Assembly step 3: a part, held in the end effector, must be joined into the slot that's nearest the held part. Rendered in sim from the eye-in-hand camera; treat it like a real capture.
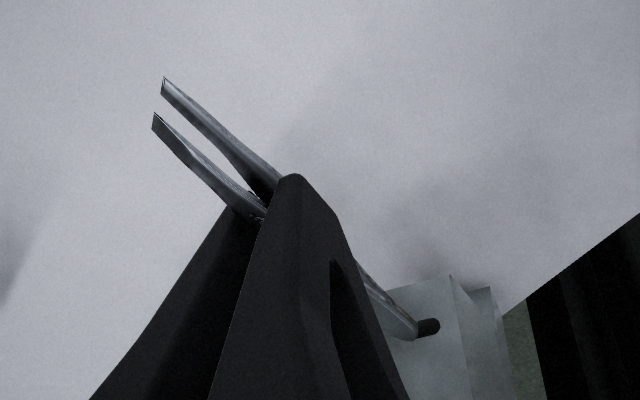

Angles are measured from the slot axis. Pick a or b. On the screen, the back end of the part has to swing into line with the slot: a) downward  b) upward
a
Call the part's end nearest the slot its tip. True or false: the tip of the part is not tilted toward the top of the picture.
True
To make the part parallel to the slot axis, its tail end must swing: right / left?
Right
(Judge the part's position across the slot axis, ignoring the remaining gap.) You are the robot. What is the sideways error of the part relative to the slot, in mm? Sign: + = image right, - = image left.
-2.2 mm
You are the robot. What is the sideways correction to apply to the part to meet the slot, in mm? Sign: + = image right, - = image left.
+2.2 mm
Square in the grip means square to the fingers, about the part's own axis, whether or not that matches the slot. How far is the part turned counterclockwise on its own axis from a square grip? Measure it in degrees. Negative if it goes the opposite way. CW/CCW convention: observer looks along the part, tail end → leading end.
-8
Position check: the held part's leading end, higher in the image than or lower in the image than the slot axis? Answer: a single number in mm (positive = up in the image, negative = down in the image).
-2.1
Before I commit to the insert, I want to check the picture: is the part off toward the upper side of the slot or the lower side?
It's off toward the lower side in the picture.
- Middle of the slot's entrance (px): (422, 328)
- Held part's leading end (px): (411, 338)
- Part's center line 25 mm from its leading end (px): (363, 293)
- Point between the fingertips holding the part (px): (285, 202)
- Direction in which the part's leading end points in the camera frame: [0.48, 0.50, 0.73]
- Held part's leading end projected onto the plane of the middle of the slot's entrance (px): (413, 339)
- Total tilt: 8 degrees
